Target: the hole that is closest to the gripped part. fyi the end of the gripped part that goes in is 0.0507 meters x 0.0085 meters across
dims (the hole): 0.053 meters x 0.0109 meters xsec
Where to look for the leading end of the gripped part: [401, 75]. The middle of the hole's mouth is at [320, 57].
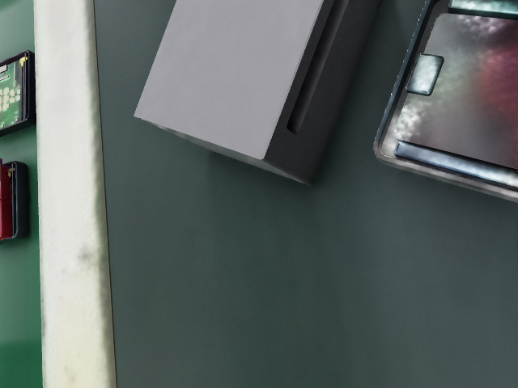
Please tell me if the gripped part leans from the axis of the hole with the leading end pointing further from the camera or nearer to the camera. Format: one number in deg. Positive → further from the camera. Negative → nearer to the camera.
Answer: 1
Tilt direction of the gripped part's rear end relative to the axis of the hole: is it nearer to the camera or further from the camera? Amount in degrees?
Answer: 1° nearer
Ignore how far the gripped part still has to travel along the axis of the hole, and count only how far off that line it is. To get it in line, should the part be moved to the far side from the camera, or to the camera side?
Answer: To the far side from the camera, 7.9 mm.
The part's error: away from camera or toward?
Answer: Toward the camera.
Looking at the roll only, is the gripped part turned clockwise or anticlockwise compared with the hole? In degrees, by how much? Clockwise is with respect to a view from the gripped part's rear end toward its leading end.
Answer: 2° anticlockwise
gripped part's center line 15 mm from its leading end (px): [456, 85]
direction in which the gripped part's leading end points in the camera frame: [-0.83, -0.32, 0.46]
